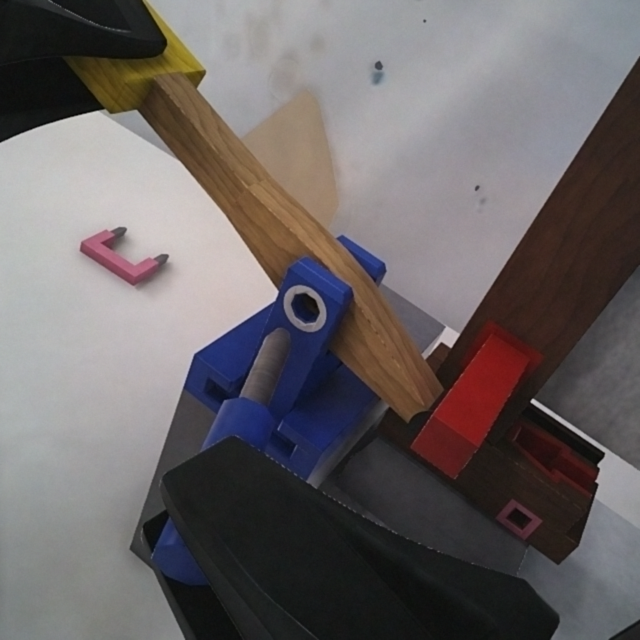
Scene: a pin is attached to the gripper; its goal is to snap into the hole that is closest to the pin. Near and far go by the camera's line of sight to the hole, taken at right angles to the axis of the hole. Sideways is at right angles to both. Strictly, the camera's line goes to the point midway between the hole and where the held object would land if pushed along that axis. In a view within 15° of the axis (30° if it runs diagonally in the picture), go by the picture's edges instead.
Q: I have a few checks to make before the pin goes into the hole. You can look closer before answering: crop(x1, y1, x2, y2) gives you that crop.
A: crop(200, 260, 340, 400)
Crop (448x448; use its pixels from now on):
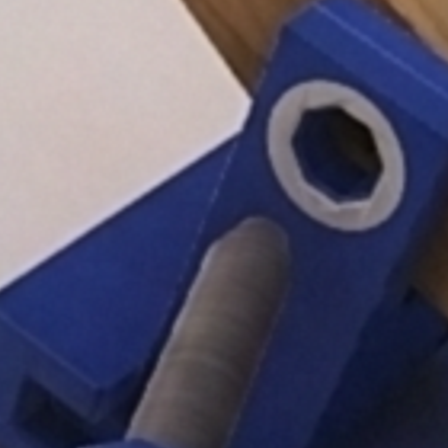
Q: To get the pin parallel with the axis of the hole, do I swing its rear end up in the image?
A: yes
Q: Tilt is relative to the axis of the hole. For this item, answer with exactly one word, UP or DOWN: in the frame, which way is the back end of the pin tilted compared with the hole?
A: DOWN
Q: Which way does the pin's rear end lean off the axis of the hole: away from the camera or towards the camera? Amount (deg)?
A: towards, 5°
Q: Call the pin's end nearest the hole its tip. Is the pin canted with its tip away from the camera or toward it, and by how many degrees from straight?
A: Tip away from the camera, 5°
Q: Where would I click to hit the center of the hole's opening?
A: (335, 155)
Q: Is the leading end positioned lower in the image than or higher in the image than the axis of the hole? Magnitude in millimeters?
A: lower, 2.0 mm
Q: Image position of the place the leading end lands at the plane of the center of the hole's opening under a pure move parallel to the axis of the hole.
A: (321, 192)
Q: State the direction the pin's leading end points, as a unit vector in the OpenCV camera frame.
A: [0.22, -0.61, 0.76]
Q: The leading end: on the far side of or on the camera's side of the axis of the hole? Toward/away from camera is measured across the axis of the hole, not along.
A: far side
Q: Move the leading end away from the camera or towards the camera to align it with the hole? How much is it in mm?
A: towards, 4.1 mm
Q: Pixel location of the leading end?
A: (264, 234)
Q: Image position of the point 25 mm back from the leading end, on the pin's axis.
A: (184, 423)
